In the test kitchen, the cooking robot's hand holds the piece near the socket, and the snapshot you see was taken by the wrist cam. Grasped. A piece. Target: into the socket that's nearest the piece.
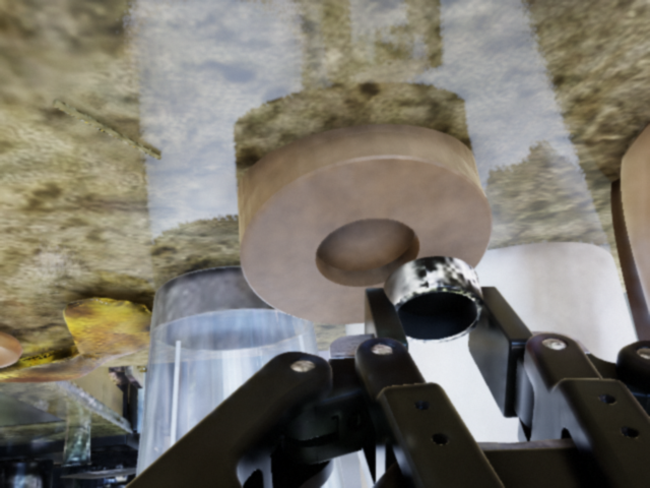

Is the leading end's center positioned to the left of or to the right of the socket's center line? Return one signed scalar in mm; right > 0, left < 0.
+16
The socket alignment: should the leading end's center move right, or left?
Left
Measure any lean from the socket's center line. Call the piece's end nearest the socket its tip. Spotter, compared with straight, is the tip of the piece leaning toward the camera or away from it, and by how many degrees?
Away from the camera, 3°
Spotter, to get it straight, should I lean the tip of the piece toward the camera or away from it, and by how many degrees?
Toward the camera, 3°
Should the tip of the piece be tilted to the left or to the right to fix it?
The tip should be tilted to the left.
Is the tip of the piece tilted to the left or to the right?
The tip is tilted to the right.
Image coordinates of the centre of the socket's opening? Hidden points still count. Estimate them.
(367, 254)
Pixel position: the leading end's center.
(430, 286)
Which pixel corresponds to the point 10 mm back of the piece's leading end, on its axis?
(435, 314)
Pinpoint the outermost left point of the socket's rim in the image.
(317, 267)
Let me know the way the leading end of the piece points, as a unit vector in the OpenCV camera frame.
[-0.02, -0.74, 0.67]
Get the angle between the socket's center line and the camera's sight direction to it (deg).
51 degrees
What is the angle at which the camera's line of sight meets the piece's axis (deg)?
53 degrees
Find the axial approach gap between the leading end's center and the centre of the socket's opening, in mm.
16 mm
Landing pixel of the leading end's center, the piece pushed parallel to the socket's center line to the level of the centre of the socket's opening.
(418, 246)
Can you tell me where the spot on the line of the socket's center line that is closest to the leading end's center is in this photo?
(376, 294)
